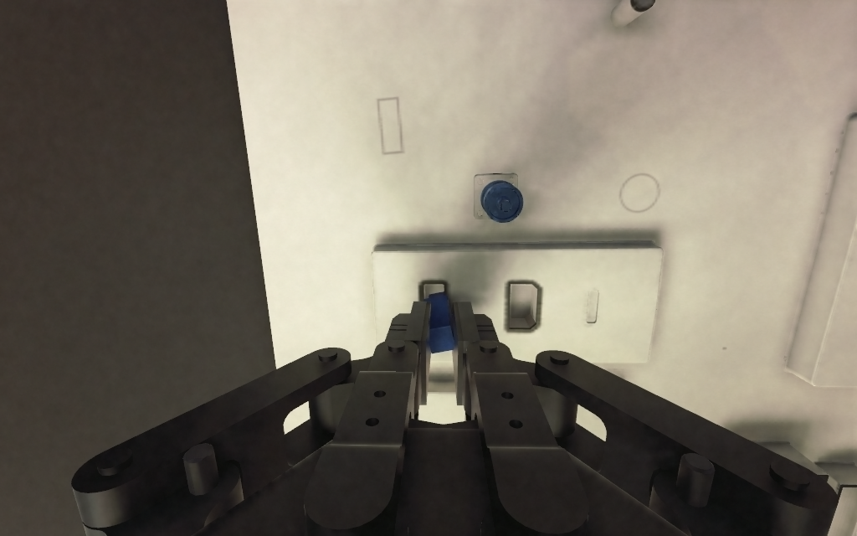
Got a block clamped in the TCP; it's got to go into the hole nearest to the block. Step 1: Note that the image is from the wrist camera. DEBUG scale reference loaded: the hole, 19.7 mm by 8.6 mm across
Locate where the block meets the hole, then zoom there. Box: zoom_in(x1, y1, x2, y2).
zoom_in(390, 260, 490, 360)
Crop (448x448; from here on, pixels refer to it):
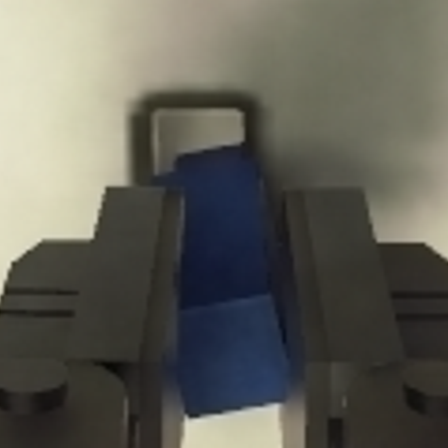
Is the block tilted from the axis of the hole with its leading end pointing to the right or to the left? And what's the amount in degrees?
0°
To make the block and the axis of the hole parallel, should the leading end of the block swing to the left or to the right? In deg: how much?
0°
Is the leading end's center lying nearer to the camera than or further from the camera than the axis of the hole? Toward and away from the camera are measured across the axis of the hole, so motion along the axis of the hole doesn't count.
Further
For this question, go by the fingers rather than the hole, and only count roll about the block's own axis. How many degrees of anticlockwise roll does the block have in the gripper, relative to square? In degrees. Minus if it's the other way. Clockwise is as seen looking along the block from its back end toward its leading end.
13
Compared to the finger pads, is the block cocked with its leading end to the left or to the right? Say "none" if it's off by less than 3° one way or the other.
none
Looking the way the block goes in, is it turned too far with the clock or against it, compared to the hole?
Against it
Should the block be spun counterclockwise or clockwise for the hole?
Clockwise
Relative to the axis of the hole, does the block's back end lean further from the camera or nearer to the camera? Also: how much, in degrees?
1° nearer
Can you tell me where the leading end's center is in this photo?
[230, 235]
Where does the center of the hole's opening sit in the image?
[199, 211]
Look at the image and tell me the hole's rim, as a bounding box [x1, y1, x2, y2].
[152, 112, 245, 308]
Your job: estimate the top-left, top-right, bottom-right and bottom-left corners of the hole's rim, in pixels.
[152, 112], [245, 112], [245, 308], [154, 307]
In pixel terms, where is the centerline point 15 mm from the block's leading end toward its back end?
[230, 299]
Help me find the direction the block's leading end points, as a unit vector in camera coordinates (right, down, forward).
[0.03, -0.26, 0.96]
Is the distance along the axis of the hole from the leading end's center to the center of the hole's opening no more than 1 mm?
Yes
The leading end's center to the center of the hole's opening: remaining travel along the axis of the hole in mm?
0.7 mm
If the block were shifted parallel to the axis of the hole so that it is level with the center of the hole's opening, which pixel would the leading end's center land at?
[230, 232]
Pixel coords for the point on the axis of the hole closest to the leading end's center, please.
[199, 214]
